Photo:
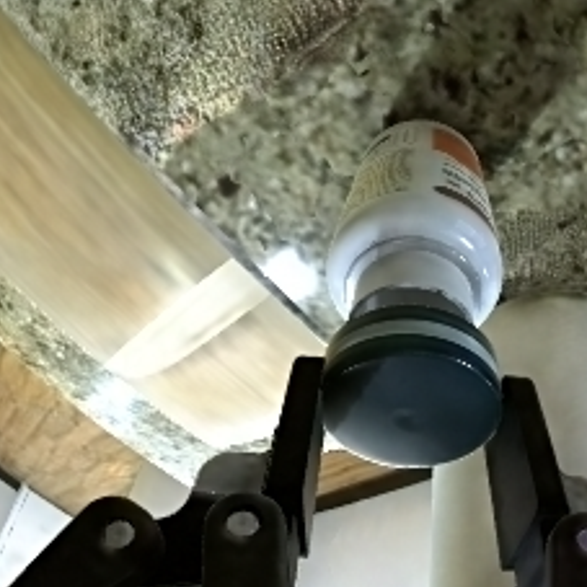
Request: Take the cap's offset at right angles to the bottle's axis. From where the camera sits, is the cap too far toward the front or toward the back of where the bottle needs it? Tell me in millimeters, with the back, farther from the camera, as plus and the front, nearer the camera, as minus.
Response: +1.6 mm

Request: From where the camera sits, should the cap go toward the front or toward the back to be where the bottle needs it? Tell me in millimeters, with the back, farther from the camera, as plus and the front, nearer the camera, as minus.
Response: -1.6 mm
